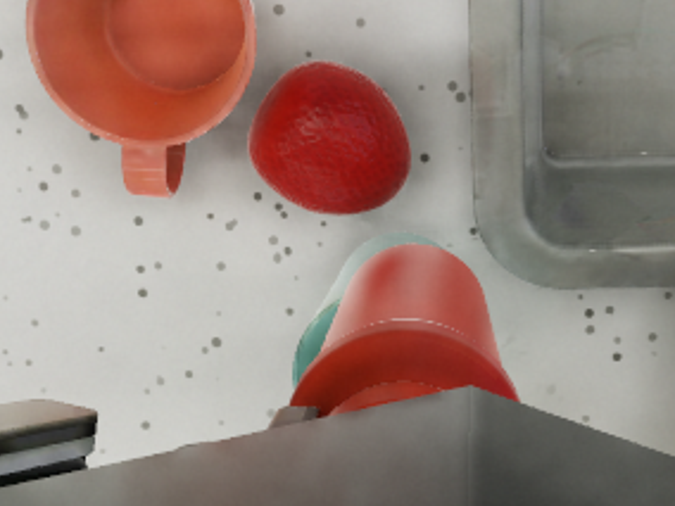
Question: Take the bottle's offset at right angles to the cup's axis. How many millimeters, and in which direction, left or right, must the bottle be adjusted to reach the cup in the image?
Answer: 4.2 mm, left

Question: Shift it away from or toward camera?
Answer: Away

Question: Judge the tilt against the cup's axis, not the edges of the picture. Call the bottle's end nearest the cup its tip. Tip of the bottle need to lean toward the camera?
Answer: Yes

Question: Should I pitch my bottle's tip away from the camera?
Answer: No.

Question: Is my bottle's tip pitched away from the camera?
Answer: Yes.
